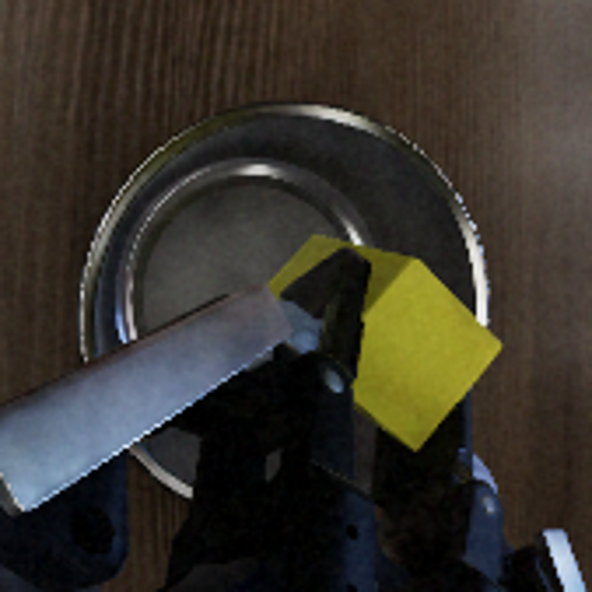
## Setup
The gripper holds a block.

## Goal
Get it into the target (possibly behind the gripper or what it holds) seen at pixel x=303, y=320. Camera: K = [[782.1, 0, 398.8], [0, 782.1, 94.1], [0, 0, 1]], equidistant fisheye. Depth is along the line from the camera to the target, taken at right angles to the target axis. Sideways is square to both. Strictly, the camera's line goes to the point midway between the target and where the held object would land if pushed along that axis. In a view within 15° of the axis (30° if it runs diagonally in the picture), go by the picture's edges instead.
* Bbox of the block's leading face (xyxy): [240, 231, 385, 382]
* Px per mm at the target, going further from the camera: 3.5
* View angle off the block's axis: 22°
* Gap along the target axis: 2 mm
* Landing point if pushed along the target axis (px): [313, 307]

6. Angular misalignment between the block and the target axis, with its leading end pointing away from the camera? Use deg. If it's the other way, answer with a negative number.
0
